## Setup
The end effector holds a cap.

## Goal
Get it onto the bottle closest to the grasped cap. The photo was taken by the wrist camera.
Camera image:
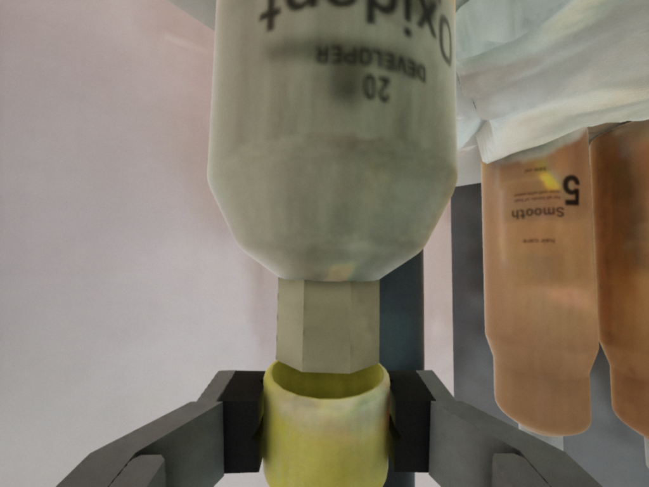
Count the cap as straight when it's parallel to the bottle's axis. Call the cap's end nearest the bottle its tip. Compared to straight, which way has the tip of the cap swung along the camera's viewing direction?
Toward the camera

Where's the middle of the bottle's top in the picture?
(327, 354)

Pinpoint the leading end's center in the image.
(326, 369)

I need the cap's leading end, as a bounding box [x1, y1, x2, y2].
[263, 346, 389, 403]

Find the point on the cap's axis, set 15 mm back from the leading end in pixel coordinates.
(326, 424)

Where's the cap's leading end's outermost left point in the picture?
(264, 367)

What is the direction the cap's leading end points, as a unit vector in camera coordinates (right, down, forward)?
[0.01, -1.00, 0.00]

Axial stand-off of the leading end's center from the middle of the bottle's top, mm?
3.8 mm

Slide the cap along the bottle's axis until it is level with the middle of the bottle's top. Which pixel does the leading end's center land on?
(326, 354)
